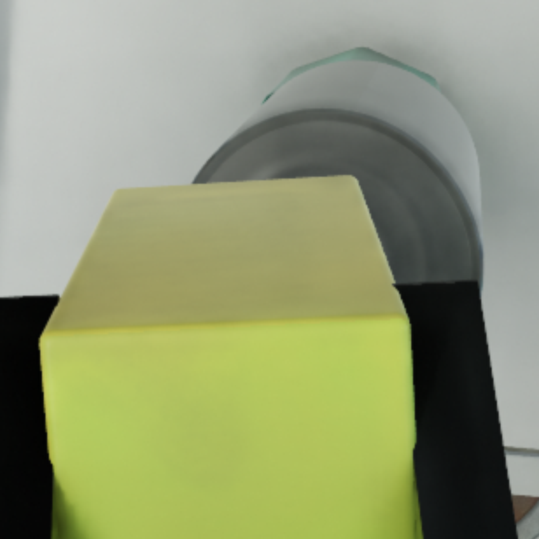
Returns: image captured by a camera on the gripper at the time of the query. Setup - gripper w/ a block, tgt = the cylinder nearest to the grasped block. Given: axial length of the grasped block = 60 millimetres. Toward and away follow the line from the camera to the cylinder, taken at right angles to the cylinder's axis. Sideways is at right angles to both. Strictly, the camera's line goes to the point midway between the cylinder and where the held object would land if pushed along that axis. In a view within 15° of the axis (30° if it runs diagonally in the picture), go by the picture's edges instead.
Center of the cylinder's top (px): [322, 267]
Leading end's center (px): [241, 300]
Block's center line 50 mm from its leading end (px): [235, 457]
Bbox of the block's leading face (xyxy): [112, 173, 370, 424]
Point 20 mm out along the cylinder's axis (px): [306, 307]
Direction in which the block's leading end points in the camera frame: [0.07, -0.13, 0.99]
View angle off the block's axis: 15.4 degrees
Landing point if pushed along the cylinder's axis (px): [276, 238]
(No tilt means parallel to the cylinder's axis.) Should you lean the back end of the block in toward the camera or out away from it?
away
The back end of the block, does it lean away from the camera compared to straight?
No
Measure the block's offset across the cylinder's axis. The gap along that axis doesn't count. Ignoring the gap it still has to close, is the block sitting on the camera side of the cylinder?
Yes
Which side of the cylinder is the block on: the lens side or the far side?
the lens side
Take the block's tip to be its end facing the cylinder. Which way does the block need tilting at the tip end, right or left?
Right
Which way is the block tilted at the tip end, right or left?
Left
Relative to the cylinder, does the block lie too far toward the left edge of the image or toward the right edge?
It lies too far toward the left edge.
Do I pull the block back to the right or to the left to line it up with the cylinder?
right
